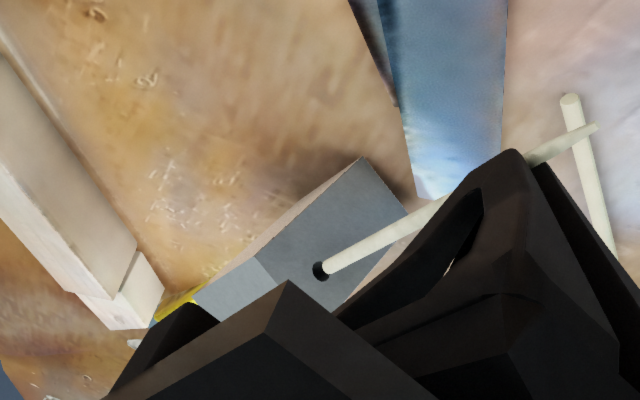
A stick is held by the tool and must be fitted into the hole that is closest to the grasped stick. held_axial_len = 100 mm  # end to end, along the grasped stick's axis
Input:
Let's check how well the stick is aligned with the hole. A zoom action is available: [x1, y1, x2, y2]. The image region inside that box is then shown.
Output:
[230, 180, 380, 330]
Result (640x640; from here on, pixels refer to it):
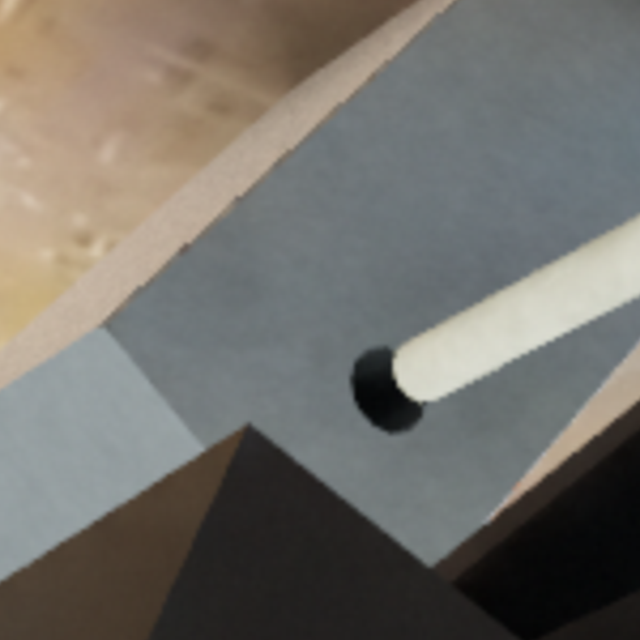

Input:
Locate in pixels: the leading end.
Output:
(419, 371)

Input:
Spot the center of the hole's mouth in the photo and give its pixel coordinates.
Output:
(388, 390)

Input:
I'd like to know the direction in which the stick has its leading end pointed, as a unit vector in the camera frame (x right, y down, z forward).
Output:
[-0.56, 0.38, 0.74]

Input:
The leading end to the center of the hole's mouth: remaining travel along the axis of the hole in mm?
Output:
13 mm

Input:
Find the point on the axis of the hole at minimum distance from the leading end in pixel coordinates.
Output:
(481, 340)

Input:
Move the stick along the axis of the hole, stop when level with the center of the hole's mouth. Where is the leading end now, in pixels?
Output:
(326, 421)

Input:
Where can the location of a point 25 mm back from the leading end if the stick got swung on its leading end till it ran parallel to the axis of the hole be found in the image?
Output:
(625, 262)

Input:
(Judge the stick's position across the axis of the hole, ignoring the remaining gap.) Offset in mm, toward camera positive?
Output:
7 mm

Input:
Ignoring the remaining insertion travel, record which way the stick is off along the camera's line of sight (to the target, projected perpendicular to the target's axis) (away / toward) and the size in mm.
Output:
Toward, 7 mm
